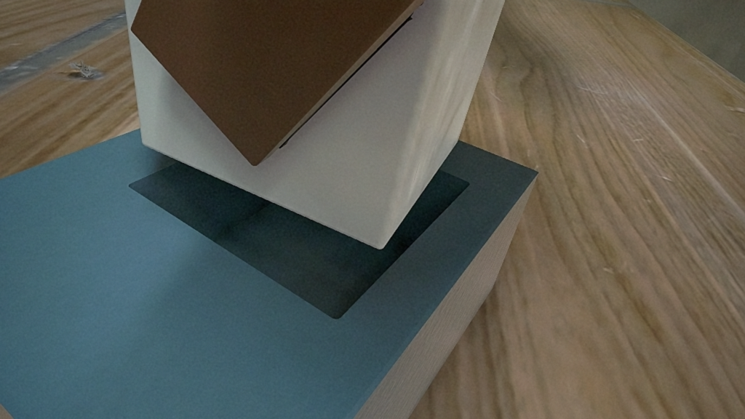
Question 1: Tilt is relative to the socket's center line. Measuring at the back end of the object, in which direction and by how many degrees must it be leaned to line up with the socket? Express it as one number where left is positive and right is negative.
+4°
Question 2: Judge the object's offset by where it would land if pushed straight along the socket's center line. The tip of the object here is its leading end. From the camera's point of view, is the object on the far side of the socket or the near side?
The far side
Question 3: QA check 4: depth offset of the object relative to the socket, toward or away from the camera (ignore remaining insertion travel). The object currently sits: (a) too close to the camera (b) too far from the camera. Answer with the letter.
b
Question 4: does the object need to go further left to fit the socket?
yes
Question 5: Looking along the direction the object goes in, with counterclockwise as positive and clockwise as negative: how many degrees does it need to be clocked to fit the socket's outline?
-10°
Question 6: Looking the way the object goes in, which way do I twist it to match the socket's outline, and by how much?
Clockwise, 10°
